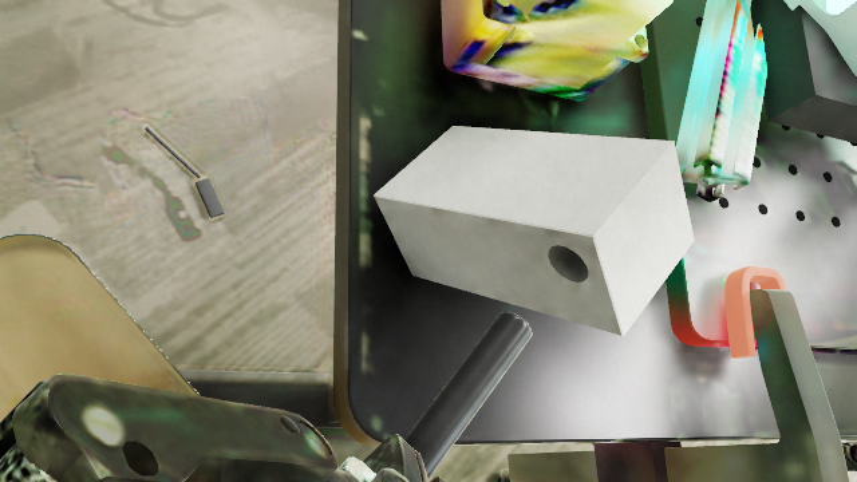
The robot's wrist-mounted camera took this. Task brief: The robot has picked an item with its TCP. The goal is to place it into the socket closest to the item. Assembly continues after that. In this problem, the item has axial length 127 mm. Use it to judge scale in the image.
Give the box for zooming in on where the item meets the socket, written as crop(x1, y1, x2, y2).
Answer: crop(400, 150, 730, 480)
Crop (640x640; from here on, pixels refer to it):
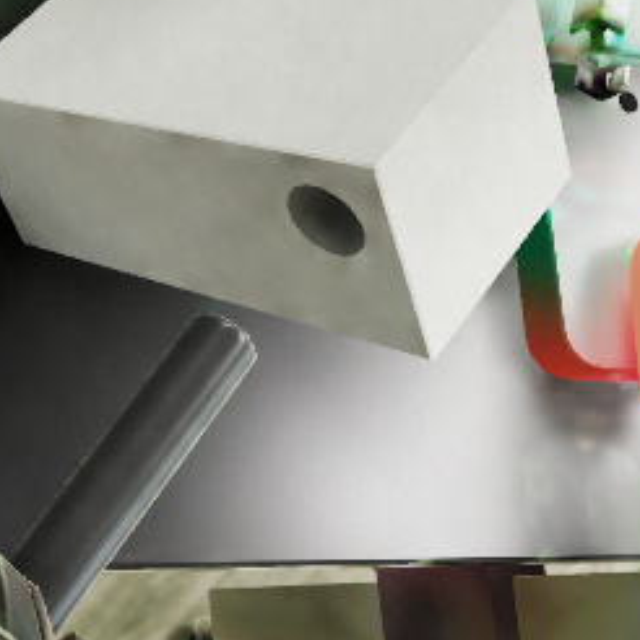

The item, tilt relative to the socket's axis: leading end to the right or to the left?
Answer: left

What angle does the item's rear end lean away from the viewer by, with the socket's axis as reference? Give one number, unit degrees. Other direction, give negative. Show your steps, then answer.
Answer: If it were straight, the item would be seen about 61° from end-on
It's seen about 67° from end-on
Its rear end leans 67 - 61 = 6° away from the viewer, so its leading end points toward the viewer
Answer: 6

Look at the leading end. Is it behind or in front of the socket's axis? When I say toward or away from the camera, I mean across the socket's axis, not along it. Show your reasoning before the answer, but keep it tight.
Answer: Leading end at (228, 332), socket at (325, 221)
Gap along the axis ≈ 29.4 mm
Pushed straight in, it lands at (340, 202)
Its miss has a component of 23.7 px toward the viewer
Scale that way ≈ 3.8 px/mm
Offset = 23.7 / 3.8 = 6.2 mm
Answer: in front

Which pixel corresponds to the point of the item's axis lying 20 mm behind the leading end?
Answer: (147, 442)

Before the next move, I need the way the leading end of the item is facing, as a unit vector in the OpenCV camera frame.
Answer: [0.59, -0.70, 0.40]

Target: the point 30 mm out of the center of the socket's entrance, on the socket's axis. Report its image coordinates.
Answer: (213, 351)

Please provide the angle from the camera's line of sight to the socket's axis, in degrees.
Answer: 55
